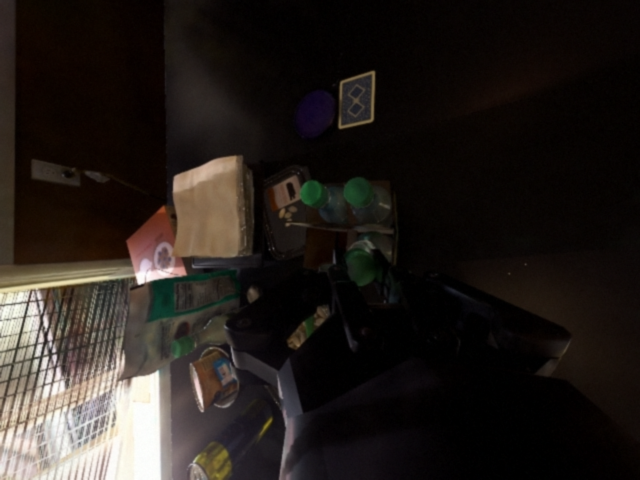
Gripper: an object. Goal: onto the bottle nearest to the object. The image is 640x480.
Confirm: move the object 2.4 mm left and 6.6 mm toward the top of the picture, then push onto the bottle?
No. Swing the object's rear end 23 degrees left and 16 degrees toward the top of the picture, pivoting on its leading end. Then make that move, and guide it straight on.
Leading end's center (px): (356,262)
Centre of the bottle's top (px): (358,253)
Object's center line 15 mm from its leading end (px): (359,269)
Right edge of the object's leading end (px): (371,260)
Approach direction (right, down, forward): [0.42, 0.02, 0.91]
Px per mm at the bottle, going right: 1.1
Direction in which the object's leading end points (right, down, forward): [0.01, -0.25, 0.97]
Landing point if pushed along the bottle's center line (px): (361,260)
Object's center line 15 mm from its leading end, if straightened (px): (351,263)
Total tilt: 28 degrees
